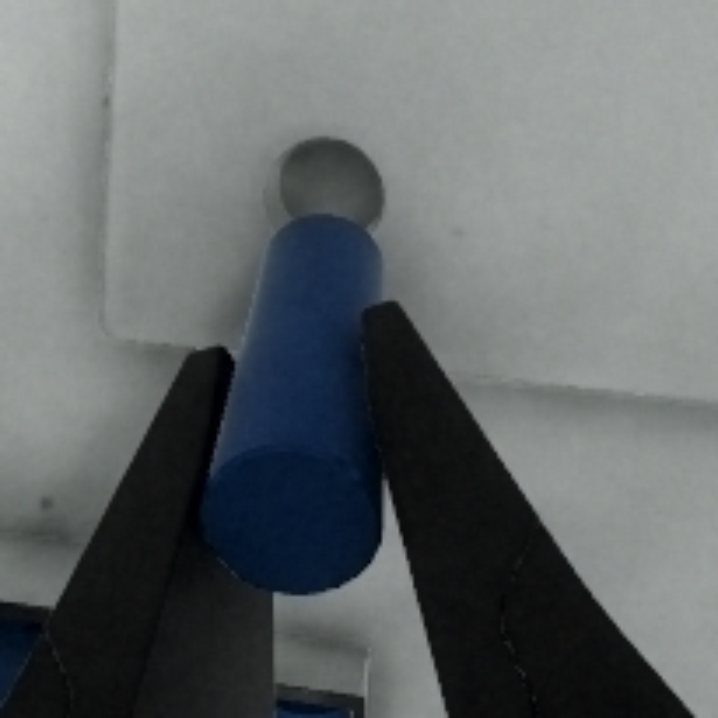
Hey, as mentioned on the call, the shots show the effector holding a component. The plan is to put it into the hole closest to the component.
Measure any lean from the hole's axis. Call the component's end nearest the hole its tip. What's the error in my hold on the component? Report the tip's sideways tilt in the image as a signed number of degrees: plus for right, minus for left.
-3°
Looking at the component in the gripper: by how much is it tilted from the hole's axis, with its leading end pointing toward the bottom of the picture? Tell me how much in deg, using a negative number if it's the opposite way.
-14
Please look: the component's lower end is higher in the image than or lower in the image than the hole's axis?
lower
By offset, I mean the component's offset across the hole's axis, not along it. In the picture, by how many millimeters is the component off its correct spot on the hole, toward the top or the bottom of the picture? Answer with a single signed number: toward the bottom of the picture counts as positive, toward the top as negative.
+8.3 mm
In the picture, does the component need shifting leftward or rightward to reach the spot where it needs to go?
It needs shifting leftward.
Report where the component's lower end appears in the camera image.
[323, 268]
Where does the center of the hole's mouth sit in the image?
[323, 197]
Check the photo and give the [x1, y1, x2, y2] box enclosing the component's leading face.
[263, 212, 384, 321]
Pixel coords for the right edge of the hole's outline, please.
[383, 198]
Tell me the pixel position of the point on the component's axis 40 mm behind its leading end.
[297, 453]
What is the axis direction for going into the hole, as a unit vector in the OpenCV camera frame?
[0.15, -0.07, 0.99]
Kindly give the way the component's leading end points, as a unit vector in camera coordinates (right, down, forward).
[0.10, -0.31, 0.94]
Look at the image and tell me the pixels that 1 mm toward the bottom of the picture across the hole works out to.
7.1
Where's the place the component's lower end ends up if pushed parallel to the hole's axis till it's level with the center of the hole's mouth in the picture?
[330, 255]
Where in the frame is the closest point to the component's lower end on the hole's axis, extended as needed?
[316, 206]
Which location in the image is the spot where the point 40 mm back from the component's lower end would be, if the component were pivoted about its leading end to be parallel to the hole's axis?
[277, 355]
